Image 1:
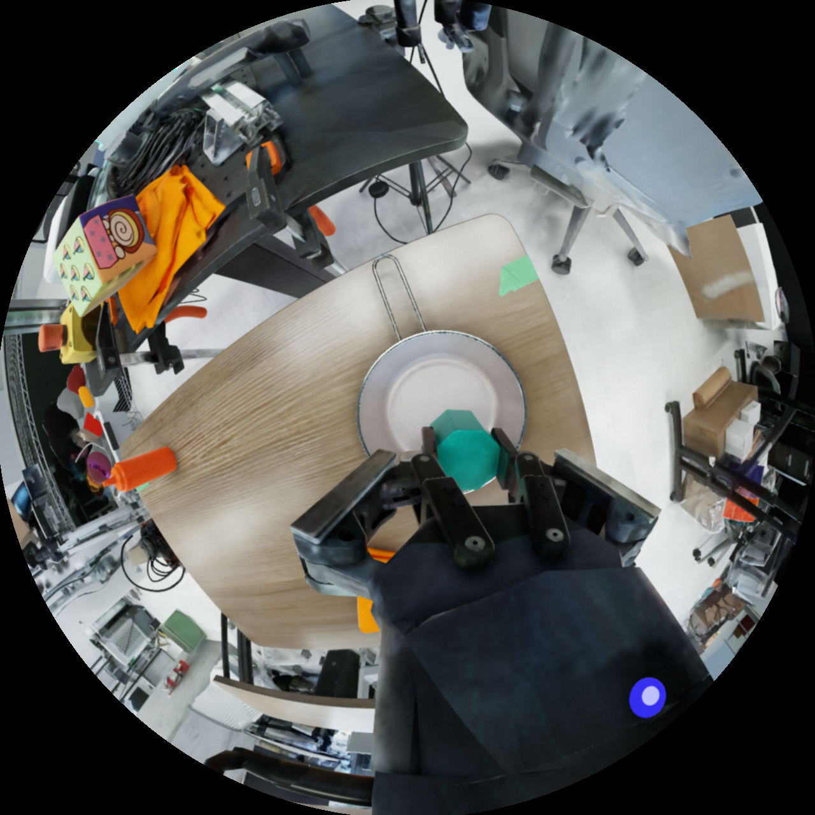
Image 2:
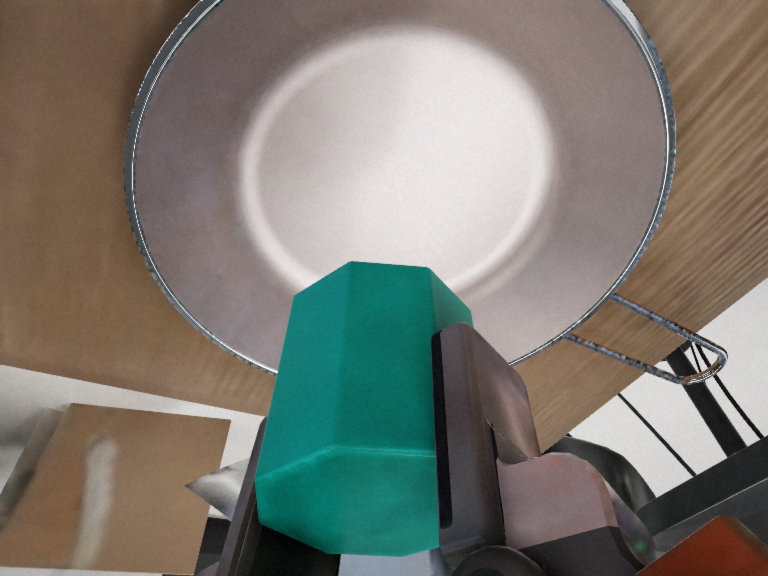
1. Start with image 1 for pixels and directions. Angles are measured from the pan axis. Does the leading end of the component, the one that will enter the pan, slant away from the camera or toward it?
toward
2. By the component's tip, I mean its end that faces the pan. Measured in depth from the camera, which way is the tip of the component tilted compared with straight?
Toward the camera
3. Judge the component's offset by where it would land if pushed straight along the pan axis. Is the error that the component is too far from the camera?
Yes
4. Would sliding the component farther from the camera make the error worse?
Yes
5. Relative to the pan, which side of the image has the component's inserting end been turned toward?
Left
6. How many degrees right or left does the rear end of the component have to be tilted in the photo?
2° left.
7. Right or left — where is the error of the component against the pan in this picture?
Right
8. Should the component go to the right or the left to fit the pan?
It should go to the left.
